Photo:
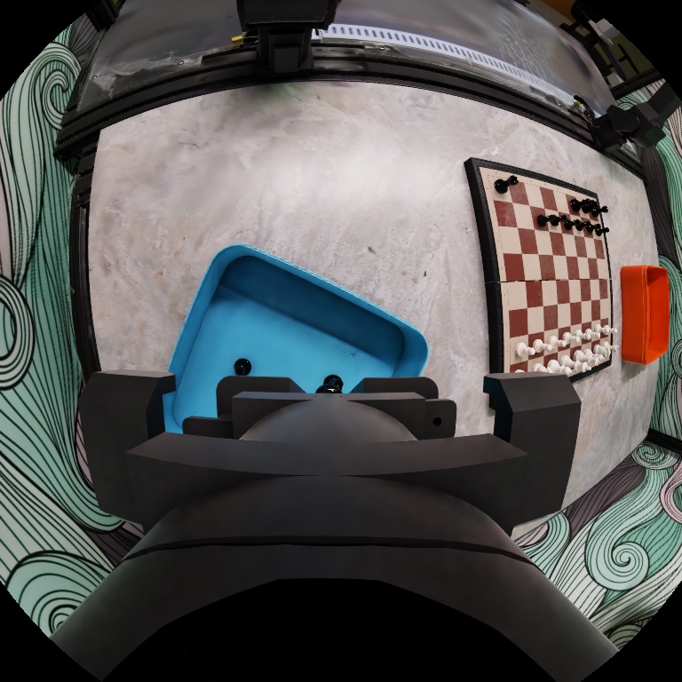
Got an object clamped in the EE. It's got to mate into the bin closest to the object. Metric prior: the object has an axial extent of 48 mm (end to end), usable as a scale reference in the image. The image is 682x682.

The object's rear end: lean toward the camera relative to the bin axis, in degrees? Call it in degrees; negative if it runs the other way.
-2
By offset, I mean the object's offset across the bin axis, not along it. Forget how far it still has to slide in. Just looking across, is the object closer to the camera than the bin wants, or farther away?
closer
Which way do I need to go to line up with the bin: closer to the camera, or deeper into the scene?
Deeper into the scene.
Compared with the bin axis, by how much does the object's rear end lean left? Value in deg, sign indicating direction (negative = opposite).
8
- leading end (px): (328, 396)
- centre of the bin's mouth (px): (283, 401)
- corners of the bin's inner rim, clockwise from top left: (224, 235), (436, 339), (339, 521), (147, 448)
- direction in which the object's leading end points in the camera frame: [-0.03, -0.16, 0.99]
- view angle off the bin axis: 18 degrees
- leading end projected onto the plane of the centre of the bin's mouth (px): (326, 392)
